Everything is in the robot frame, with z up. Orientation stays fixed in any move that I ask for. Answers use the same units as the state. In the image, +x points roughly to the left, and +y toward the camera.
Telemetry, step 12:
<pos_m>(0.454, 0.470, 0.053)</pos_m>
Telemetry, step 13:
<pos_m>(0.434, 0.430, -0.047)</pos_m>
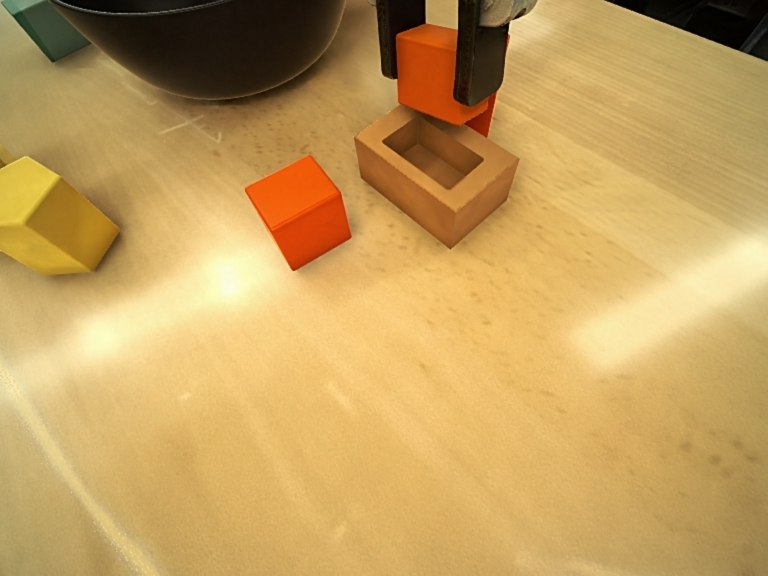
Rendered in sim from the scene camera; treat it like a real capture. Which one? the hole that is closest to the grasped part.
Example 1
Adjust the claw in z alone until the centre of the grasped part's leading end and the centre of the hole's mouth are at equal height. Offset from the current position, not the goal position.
(0.000, 0.000, -0.008)
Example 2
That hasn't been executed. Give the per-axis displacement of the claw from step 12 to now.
(-0.020, -0.040, -0.100)
